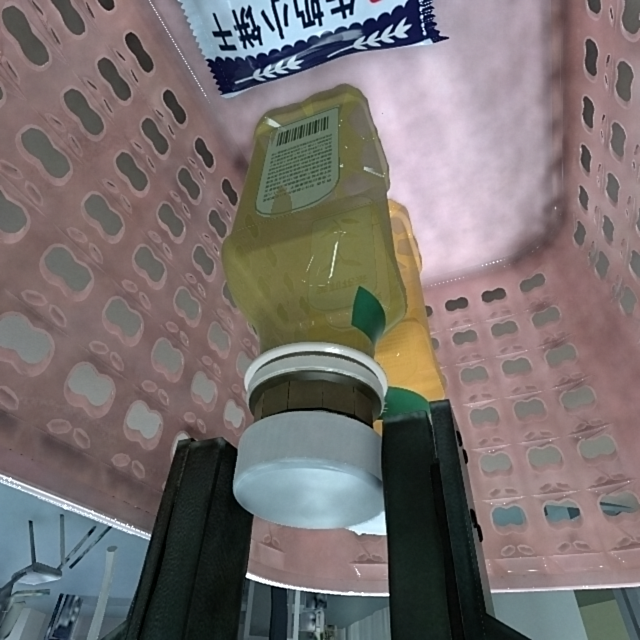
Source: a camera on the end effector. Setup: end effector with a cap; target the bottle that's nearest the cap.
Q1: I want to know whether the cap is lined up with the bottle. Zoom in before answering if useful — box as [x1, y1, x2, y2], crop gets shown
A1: [190, 310, 410, 530]
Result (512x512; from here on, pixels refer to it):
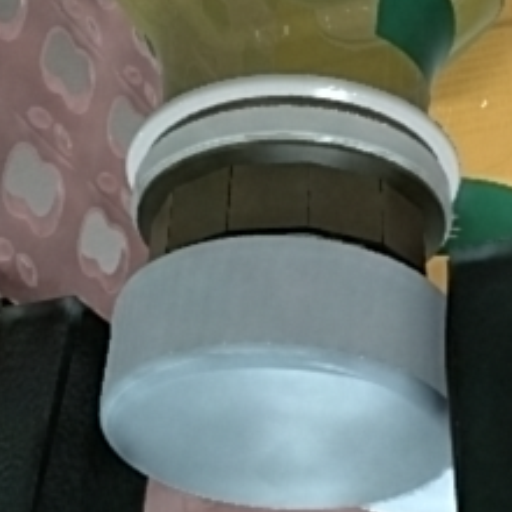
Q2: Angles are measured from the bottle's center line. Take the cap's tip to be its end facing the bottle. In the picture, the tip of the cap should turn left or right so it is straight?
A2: left
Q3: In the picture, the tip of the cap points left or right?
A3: right
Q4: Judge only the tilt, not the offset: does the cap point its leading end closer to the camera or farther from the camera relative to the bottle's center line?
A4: farther
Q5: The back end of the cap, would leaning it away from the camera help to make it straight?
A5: Yes
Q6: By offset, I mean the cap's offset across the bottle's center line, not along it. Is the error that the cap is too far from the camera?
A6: No
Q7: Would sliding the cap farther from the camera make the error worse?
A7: No
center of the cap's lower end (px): (287, 331)
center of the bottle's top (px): (288, 297)
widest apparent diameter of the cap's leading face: 348 px
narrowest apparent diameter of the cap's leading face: 173 px
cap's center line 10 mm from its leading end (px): (281, 418)
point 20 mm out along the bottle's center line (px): (281, 477)
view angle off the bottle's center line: 65°
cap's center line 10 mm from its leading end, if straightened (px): (284, 421)
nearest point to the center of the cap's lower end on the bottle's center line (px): (286, 337)
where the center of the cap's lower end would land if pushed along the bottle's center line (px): (289, 290)
